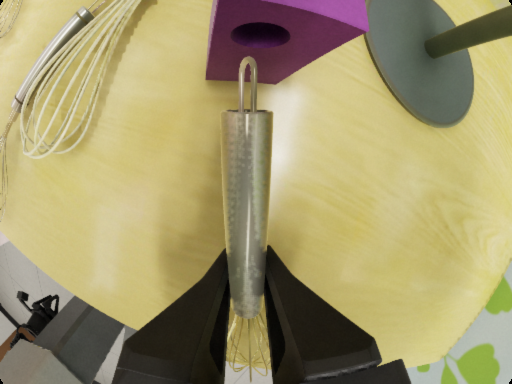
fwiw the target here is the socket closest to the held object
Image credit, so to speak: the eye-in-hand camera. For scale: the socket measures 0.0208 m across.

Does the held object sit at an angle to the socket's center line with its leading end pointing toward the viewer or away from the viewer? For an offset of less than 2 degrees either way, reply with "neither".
Toward
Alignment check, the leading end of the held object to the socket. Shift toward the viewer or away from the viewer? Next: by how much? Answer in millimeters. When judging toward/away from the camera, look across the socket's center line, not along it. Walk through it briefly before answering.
Leading end at (247, 56), socket at (260, 36)
Gap along the axis ≈ 9.4 mm
Pushed straight in, it lands at (248, 32)
Its miss has a component of 3.8 px toward the viewer
Scale that way ≈ 1.26 px/mm
Offset = 3.8 / 1.26 = 3.0 mm
Final answer: 3.0 mm away
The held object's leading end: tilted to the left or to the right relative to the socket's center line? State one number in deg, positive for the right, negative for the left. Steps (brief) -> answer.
Leading end at (247, 56)
50 mm back along its center line: (246, 195)
If it were straight, that would be at (244, 206)
The difference has a component of 1.5 px to the right
At about 2.8 px/mm, that's 1.5 / 2.8 = 0.5 mm
Its back end leans asin(0.5 / 50) = 1° that way, so its leading end points to the left
Final answer: -1
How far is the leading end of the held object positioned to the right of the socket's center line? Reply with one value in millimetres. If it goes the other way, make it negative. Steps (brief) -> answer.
Leading end at (247, 56), socket at (260, 36)
Gap along the axis ≈ 9.4 mm
Pushed straight in, it lands at (248, 32)
Its miss has a component of 11.8 px to the left
Scale that way ≈ 2.95 px/mm
Offset = 11.8 / 2.95 = 4.0 mm
Final answer: -4.0
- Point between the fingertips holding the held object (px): (246, 255)
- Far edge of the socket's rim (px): (259, 47)
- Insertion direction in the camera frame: [0.02, -0.97, -0.23]
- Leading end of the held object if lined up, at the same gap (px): (259, 60)
